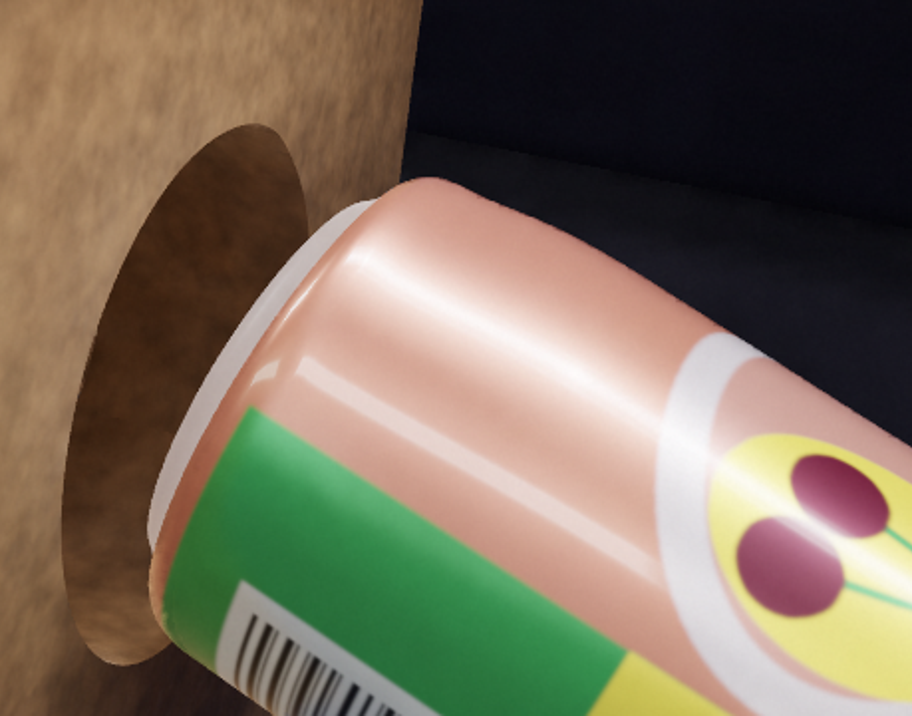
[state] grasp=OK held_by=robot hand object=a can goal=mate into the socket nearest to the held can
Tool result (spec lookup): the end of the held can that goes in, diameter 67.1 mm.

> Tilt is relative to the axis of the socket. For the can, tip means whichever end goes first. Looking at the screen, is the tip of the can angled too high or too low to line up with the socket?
Too high
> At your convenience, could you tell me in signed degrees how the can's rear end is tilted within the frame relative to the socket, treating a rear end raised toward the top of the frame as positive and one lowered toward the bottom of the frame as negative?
-18°
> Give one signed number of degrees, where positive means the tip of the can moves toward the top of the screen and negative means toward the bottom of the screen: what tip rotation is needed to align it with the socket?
-18
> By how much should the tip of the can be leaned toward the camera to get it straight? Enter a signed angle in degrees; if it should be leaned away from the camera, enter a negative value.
-5°
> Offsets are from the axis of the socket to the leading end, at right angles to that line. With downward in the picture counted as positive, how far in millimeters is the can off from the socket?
-4 mm
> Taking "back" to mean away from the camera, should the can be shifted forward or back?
back
